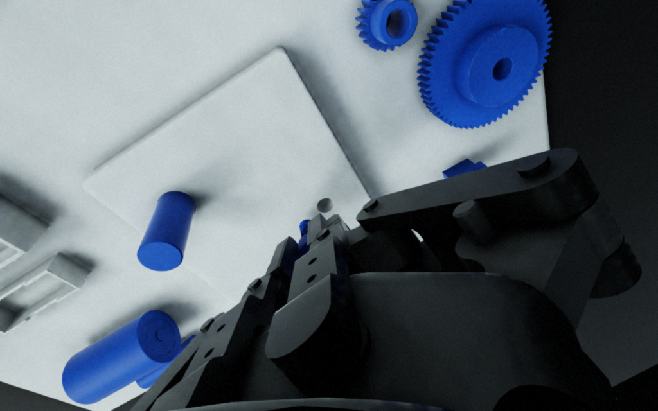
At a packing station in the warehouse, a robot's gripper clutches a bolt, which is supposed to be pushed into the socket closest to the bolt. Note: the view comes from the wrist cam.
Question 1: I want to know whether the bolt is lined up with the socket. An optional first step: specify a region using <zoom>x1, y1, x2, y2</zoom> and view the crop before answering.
<zoom>270, 170, 370, 270</zoom>
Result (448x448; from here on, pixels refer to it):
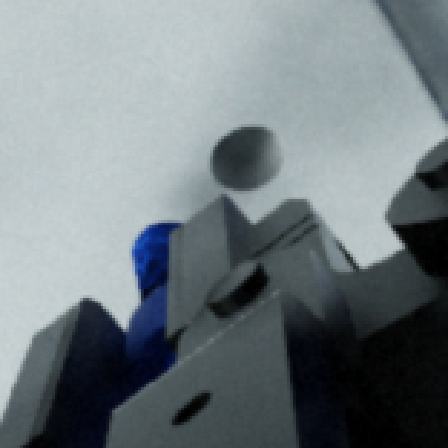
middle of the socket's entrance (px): (248, 159)
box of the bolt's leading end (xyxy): [131, 218, 201, 282]
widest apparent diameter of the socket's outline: 75 px
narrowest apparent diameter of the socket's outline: 61 px
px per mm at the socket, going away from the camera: 6.8
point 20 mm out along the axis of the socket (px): (285, 262)
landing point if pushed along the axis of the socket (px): (158, 218)
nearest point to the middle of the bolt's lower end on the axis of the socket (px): (259, 190)
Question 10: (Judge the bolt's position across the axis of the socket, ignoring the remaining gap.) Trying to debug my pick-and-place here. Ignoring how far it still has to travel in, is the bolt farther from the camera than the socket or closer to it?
Farther
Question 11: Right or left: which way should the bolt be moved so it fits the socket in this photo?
right
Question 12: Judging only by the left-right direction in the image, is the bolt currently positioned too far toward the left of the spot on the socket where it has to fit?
Yes
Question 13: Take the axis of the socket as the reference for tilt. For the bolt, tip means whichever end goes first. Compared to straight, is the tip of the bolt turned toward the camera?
No
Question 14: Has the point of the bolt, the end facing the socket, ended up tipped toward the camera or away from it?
Away from it
